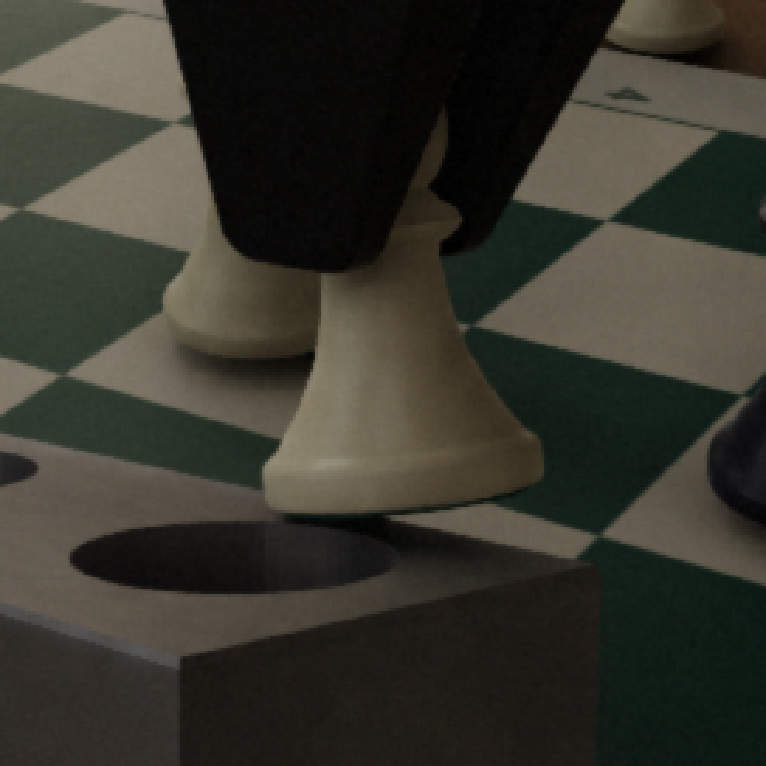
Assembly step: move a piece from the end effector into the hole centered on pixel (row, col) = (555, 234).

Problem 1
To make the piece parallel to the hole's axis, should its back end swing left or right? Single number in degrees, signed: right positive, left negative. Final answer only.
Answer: 6.5
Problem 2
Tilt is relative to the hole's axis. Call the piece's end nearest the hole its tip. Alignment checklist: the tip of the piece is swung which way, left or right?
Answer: right
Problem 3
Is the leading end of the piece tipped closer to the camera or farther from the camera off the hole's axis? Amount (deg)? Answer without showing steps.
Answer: closer, 4.2°
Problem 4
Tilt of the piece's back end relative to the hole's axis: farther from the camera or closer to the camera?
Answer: farther
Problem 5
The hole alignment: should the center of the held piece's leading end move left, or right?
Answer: left
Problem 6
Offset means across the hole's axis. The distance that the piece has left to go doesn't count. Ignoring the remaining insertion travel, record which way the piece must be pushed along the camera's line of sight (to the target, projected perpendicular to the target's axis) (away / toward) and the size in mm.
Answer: Toward, 12 mm
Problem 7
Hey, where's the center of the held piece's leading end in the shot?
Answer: (405,498)
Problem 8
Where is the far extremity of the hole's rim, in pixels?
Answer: (240,521)
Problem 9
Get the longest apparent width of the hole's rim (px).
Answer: 329 px
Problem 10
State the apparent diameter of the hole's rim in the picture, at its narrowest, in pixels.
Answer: 73 px
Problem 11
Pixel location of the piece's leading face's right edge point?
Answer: (544,483)
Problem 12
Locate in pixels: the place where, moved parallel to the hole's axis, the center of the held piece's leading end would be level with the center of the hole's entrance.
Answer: (405,520)
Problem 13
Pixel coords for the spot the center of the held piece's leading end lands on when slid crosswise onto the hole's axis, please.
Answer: (234,531)
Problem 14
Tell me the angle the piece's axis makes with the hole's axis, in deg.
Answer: 7.7°
